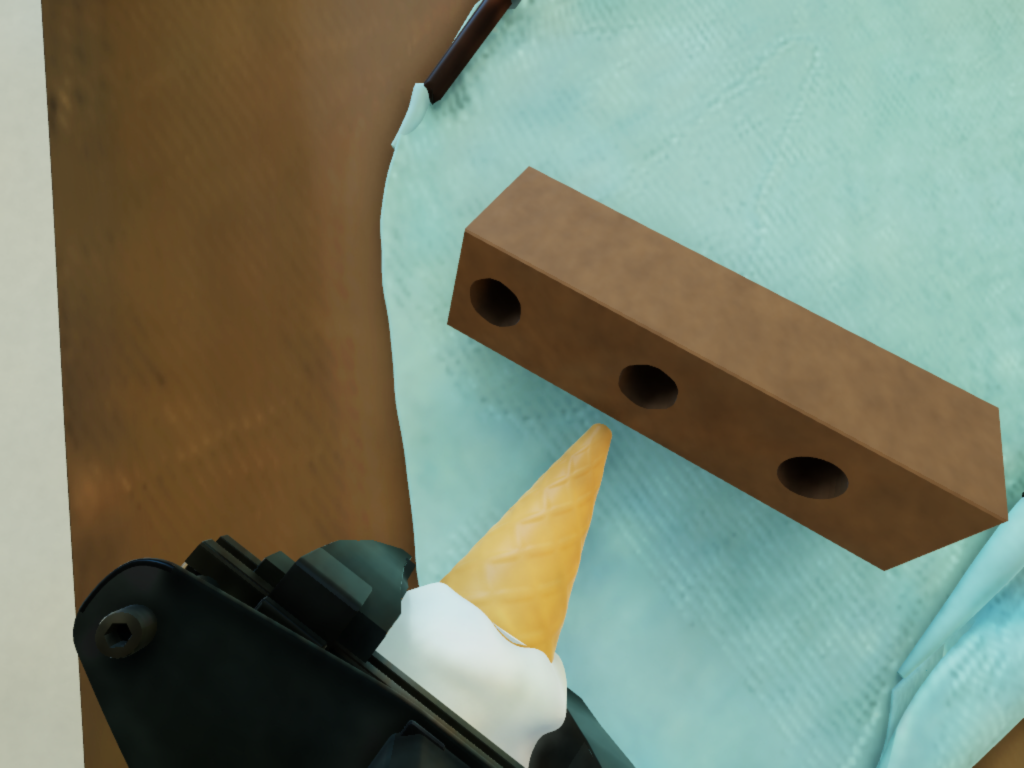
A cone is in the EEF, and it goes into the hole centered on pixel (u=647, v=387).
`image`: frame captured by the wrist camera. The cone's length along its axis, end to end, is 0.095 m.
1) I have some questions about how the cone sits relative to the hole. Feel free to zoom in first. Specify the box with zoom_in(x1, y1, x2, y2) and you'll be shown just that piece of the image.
zoom_in(440, 300, 720, 580)
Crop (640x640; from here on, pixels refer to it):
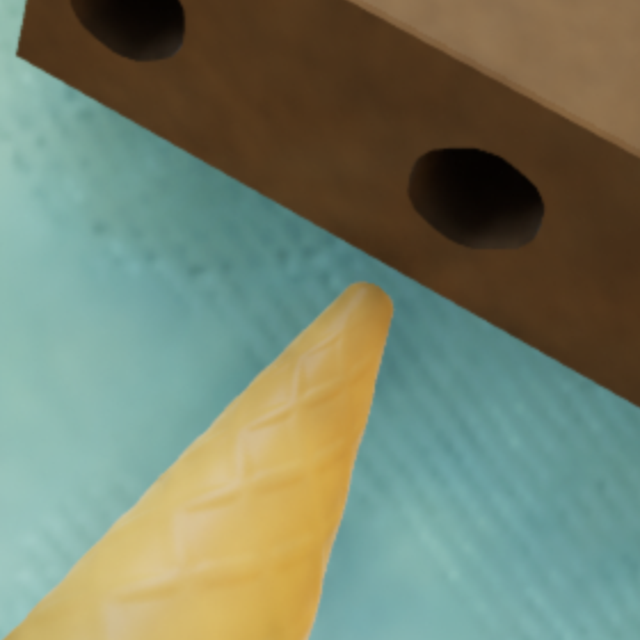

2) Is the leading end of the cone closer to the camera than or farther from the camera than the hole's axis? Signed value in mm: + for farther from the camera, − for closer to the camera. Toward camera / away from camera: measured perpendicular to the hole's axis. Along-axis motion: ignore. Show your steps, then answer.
Leading end at (376, 288), hole at (474, 200)
Gap along the axis ≈ 3.5 mm
Pushed straight in, it lands at (388, 266)
Its miss has a component of 96.3 px farther from the camera
Scale that way ≈ 6.14 px/mm
Offset = 96.3 / 6.14 = 15.7 mm
So: 15.7

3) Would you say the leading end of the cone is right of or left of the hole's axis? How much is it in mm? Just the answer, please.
5.0 mm left

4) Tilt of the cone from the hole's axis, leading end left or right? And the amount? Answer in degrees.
3° right

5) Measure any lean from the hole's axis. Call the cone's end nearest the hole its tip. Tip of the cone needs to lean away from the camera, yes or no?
Yes
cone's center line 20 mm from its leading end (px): (289, 442)
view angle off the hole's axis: 47°
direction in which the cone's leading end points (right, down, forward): [0.52, -0.78, 0.36]
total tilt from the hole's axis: 15°
